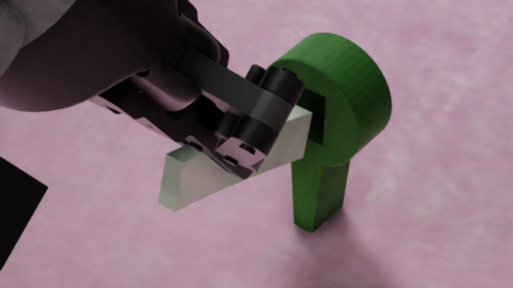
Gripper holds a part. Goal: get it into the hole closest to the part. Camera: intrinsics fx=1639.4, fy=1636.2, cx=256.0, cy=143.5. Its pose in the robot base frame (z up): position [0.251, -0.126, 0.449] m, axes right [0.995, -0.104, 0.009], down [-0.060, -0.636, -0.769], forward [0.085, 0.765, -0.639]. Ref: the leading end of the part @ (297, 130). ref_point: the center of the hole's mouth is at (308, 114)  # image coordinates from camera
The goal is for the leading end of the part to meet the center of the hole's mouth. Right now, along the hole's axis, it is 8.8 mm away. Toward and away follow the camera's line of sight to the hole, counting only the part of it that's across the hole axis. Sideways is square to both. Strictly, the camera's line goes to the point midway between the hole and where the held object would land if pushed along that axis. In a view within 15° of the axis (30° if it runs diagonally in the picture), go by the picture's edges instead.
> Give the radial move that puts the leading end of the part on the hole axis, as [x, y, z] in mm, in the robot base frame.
[-1.1, 1.1, 1.6]
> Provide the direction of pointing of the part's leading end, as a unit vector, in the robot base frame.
[0.67, 0.68, -0.30]
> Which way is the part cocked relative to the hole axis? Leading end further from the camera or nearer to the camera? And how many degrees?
further, 14°
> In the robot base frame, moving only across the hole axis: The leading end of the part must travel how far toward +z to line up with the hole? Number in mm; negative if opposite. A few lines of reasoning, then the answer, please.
Move toward the bottom of the picture ≈ -2.2 mm, along [0.59, -0.56, -0.58]
Move further from the camera ≈ -0.5 mm, along [-0.42, 0.40, -0.82]
z: -2.2 × -0.58 + -0.5 × -0.82 = 1.7 mm
Answer: 1.7
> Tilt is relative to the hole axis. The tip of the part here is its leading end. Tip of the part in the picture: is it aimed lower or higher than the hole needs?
lower
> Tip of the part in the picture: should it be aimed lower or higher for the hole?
higher
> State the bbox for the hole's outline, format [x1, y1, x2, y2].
[290, 81, 325, 146]
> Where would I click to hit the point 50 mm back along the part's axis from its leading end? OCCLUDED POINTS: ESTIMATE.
(216, 163)
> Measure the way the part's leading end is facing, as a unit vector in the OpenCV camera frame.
[0.59, -0.24, 0.77]
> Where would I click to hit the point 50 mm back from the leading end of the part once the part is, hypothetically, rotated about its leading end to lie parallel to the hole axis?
(214, 200)
